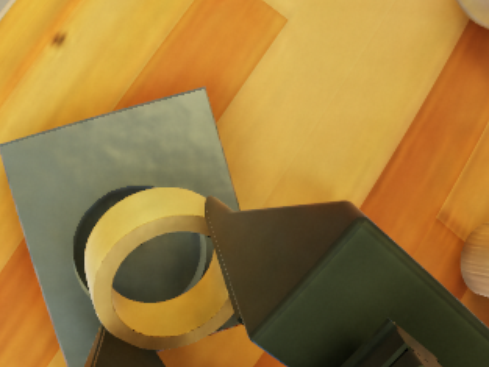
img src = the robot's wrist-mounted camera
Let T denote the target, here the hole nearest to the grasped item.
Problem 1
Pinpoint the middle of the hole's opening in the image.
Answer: (139, 252)
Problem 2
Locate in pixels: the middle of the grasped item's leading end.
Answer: (158, 255)
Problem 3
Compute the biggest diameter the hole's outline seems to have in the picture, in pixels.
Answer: 135 px
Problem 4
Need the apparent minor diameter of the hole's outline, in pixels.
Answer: 132 px
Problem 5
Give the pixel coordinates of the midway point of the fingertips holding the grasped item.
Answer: (176, 269)
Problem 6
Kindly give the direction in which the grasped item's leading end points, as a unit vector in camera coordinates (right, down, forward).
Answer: [-0.27, -0.41, 0.87]
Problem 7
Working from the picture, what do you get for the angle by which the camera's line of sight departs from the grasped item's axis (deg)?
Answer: 34°
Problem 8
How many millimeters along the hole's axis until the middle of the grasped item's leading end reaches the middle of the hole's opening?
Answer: Unclear from nearly end-on: about 8 to 27 mm. A side view would settle it.
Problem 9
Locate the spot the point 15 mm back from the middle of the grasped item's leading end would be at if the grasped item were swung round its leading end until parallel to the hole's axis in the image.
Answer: (166, 263)
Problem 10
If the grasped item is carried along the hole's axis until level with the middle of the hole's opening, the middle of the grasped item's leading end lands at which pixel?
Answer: (150, 246)
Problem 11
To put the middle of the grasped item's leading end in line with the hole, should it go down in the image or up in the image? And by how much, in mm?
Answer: down, 2.0 mm
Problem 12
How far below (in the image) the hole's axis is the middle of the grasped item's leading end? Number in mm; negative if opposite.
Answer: -2.0
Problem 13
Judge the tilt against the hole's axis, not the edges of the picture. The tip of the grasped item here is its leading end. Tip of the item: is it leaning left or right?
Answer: Left.
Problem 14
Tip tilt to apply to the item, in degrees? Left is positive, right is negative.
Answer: -7°
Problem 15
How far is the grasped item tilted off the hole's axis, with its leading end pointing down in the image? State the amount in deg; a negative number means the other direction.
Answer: -23
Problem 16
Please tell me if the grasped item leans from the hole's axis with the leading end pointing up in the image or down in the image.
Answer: up
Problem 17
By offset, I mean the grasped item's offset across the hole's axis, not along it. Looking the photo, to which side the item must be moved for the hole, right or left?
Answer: Left
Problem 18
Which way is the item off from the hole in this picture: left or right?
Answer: right
